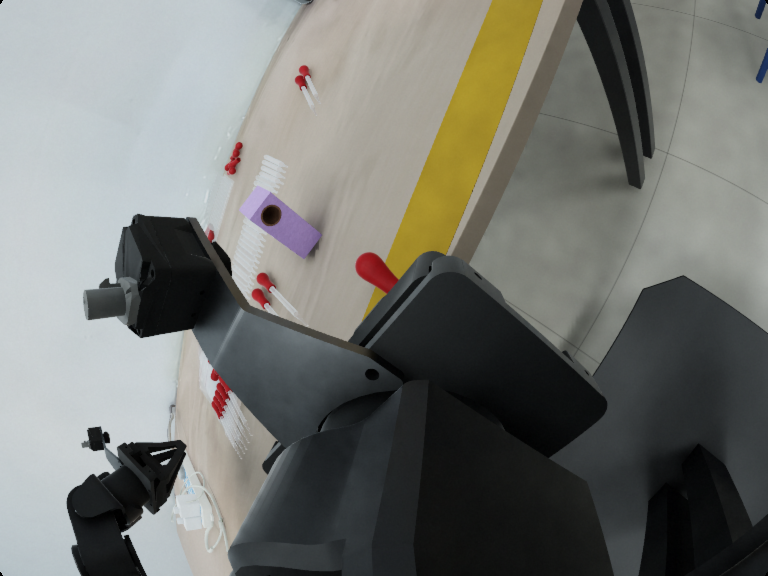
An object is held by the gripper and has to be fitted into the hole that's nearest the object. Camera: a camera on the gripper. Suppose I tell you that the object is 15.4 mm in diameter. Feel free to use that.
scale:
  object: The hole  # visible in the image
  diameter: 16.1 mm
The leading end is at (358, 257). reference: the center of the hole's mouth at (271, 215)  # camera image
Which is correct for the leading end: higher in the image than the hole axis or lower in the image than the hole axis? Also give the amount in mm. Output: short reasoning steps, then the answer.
Leading end at (358, 257), hole at (271, 215)
Gap along the axis ≈ 128.0 mm
Pushed straight in, it lands at (277, 207)
Its miss has a component of 6.7 px toward the top of the picture
Scale that way ≈ 1.1 px/mm
Offset = 6.7 / 1.1 = 6.1 mm
Final answer: 6.1 mm higher
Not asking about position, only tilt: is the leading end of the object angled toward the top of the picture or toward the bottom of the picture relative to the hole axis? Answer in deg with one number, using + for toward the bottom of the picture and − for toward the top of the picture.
-31
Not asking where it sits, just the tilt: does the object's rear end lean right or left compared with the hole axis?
Right
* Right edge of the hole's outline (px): (279, 213)
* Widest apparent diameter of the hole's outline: 19 px
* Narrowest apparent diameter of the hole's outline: 17 px
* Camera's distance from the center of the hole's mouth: 29.2 cm
